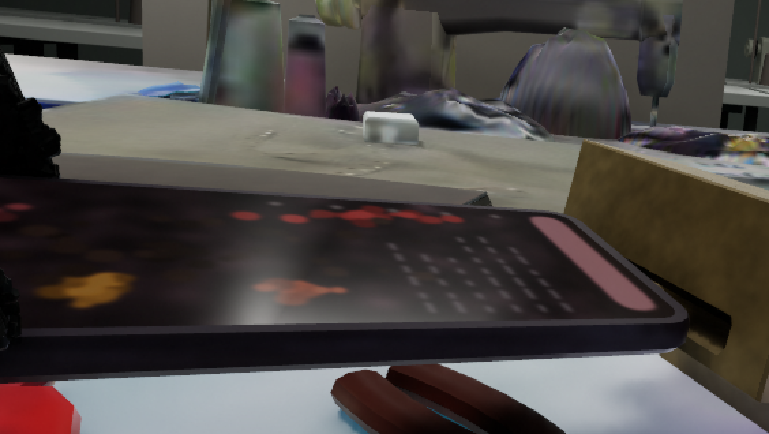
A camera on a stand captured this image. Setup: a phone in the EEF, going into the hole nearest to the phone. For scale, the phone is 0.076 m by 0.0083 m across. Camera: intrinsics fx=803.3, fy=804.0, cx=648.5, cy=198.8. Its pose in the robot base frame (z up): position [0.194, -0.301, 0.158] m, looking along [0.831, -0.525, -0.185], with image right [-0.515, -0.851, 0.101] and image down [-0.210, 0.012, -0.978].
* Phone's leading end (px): (627, 272)
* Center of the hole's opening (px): (642, 287)
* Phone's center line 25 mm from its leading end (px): (542, 271)
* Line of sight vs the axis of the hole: 56°
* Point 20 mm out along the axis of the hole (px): (578, 277)
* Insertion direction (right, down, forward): [0.81, 0.18, 0.55]
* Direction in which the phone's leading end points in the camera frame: [0.84, 0.07, 0.54]
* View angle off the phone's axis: 59°
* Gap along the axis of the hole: 4 mm
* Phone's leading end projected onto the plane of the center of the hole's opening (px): (640, 274)
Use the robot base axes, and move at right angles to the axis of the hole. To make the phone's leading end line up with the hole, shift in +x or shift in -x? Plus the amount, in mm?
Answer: -x, 2 mm
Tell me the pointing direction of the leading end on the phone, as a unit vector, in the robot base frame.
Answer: [0.00, -1.00, -0.08]
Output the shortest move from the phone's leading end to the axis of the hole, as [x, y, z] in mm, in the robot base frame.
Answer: [-2.4, 0.6, -2.7]
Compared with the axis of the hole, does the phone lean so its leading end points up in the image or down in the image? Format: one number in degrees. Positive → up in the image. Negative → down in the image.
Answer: 7
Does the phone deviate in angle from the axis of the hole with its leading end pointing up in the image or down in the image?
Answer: Up
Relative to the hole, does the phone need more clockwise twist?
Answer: No.
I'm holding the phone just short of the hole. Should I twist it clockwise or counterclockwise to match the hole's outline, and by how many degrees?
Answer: Counterclockwise, 7 degrees.
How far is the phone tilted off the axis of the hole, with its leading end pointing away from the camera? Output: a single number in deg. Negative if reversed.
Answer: -1
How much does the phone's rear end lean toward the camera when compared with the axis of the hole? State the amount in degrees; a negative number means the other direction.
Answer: -1
